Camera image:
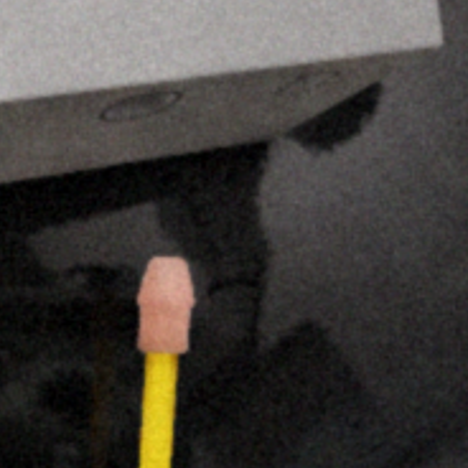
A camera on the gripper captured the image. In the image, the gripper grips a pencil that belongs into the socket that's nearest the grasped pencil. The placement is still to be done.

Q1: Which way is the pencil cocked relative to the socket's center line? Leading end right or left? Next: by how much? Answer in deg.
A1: right, 15°
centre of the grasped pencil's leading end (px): x=168, y=257
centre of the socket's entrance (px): x=140, y=106
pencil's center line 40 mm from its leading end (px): x=157, y=421
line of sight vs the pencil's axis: 87°
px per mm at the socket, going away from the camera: 1.3
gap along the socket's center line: 35.3 mm
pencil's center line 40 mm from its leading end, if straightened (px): x=200, y=419
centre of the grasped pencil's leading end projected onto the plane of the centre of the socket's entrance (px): x=138, y=107
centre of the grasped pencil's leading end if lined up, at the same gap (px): x=170, y=257
